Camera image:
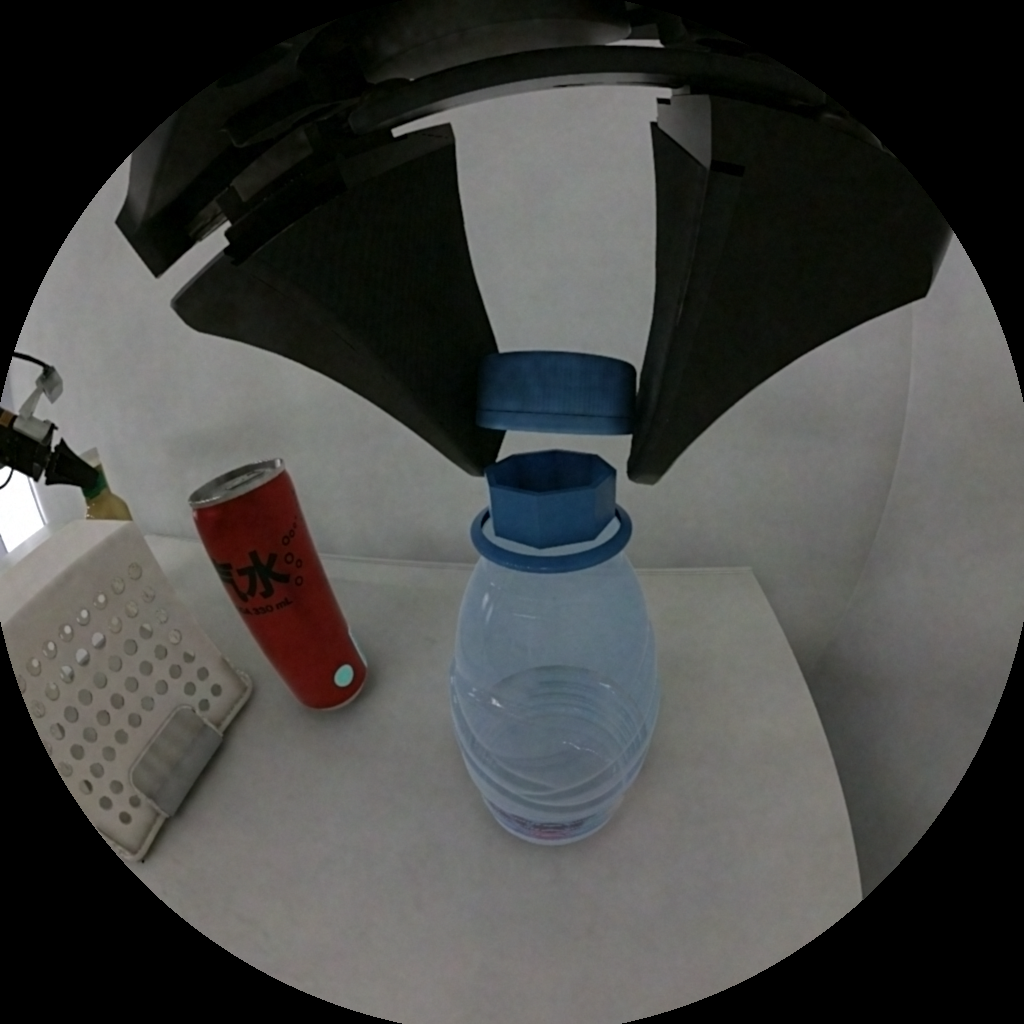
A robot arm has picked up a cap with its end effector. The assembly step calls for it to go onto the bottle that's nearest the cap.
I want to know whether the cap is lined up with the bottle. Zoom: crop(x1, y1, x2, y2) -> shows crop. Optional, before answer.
crop(420, 310, 670, 560)
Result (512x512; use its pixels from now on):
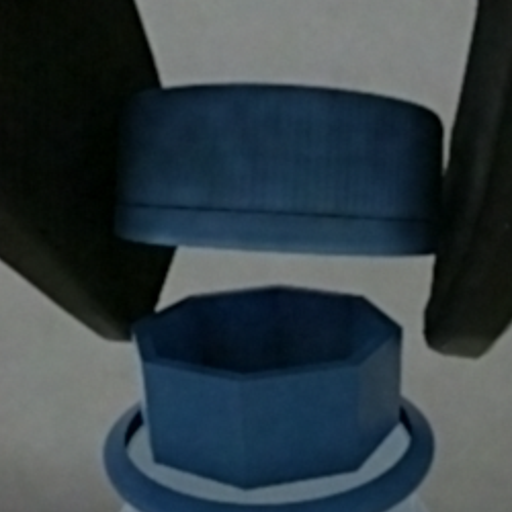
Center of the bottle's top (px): (262, 323)
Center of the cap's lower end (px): (277, 239)
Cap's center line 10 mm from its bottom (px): (281, 136)
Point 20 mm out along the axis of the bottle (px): (247, 104)
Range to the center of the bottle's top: 6.8 cm
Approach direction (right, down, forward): [0.09, 0.89, 0.44]
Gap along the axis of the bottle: 6.5 mm
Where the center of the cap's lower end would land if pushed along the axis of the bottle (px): (280, 302)
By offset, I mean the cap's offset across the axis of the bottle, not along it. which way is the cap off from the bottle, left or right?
right
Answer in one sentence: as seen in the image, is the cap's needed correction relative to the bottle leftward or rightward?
Its needed correction is leftward.
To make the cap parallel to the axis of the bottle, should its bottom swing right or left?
Right
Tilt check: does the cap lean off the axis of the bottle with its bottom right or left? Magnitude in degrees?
6 degrees left
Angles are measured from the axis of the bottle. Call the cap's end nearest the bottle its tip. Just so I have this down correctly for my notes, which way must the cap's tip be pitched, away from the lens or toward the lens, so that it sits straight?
Away
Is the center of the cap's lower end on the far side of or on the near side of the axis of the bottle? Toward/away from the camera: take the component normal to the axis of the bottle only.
Far side
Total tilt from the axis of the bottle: 11 degrees
